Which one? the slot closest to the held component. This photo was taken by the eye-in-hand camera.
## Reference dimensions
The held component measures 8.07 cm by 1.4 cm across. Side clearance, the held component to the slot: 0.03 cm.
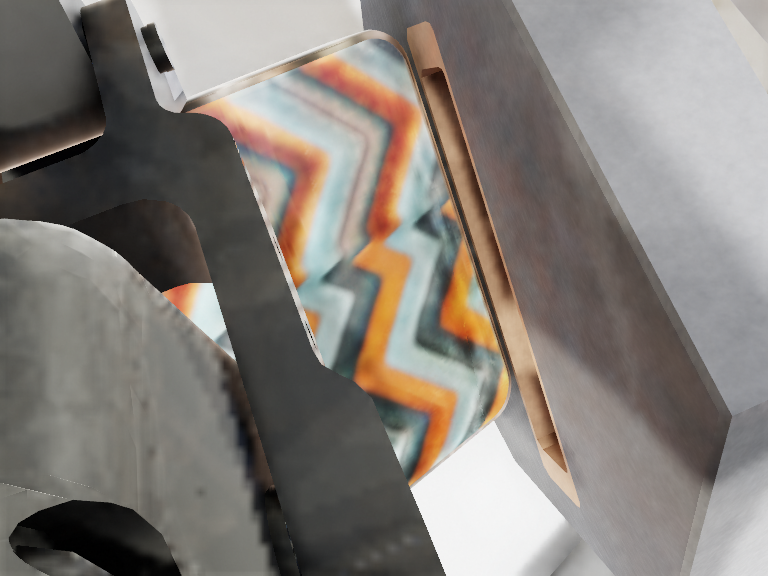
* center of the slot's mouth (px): (496, 279)
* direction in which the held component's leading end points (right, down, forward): [0.73, -0.46, 0.51]
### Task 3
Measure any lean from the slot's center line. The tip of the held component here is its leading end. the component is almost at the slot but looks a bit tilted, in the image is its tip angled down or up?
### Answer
its tip is angled up.
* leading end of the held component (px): (442, 225)
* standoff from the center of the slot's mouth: 4 mm
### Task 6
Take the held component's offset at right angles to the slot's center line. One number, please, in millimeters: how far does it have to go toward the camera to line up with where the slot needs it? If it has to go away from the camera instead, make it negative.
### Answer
+10 mm
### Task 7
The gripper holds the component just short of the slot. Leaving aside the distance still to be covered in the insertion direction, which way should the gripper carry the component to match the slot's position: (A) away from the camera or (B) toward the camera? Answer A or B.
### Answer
B
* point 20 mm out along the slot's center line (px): (399, 319)
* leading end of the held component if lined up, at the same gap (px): (479, 286)
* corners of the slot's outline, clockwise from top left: (418, 69), (441, 66), (569, 476), (538, 445)
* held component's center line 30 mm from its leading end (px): (327, 294)
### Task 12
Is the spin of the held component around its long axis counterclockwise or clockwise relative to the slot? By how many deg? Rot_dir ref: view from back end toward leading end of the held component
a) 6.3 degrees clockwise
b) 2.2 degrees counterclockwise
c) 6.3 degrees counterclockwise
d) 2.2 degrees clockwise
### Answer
d
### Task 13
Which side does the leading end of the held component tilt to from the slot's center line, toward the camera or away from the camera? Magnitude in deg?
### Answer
away, 23.7 degrees
